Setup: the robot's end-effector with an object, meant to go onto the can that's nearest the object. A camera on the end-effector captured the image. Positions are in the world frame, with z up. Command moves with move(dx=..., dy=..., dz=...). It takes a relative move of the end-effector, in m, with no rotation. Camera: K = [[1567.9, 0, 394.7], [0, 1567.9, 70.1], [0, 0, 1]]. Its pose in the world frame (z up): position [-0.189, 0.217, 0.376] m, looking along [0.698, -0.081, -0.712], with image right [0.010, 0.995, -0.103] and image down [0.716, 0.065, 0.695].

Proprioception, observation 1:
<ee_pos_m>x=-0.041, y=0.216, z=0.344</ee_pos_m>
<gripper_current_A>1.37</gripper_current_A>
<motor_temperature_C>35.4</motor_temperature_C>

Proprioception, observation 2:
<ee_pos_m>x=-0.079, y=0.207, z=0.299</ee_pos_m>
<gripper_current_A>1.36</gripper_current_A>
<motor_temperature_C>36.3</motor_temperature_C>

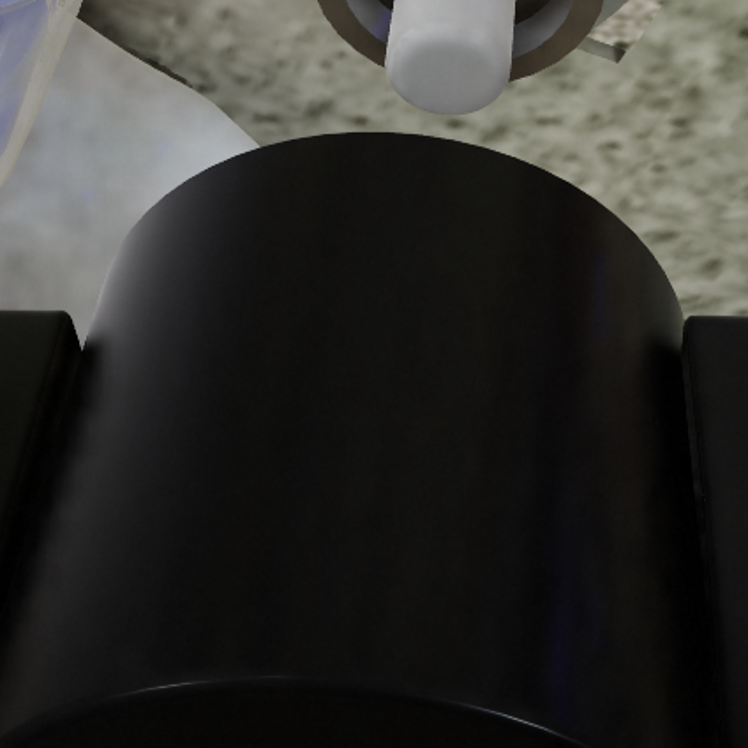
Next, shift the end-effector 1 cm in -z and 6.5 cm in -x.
move(dx=-0.065, dy=0.000, dz=-0.010)

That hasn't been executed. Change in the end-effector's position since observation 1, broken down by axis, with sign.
x=-0.038, y=-0.009, z=-0.045

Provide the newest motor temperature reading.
36.3 C
